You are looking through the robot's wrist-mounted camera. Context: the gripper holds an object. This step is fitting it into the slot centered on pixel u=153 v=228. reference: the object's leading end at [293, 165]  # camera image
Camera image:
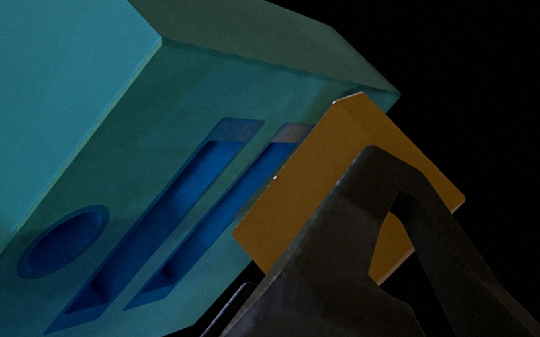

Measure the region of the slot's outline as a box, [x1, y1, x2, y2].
[62, 140, 245, 315]
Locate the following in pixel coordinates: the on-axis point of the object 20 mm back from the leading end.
[349, 226]
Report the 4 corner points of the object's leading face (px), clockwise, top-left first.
[335, 99], [363, 89], [259, 219], [229, 234]
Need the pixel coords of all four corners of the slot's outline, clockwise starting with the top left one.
[207, 140], [245, 141], [108, 302], [62, 315]
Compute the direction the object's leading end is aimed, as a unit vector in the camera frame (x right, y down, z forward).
[-0.65, -0.72, 0.24]
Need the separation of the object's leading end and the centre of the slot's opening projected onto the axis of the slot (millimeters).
3
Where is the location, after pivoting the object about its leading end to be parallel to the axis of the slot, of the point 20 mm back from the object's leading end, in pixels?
[350, 225]
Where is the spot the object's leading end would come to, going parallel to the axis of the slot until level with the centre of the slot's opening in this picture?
[284, 155]
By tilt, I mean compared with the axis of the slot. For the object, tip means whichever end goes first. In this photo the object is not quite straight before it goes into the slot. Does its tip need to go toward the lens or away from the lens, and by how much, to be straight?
Away from the lens, 3°
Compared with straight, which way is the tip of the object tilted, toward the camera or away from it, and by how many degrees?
Toward the camera, 3°
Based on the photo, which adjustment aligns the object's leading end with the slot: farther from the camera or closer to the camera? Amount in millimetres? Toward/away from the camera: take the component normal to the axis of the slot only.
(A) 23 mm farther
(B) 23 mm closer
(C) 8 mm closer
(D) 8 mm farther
B
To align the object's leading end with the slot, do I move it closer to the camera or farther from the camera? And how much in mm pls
23 mm closer
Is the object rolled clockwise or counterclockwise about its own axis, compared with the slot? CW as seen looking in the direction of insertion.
Counterclockwise
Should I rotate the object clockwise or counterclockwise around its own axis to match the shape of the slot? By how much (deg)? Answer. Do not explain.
16° clockwise
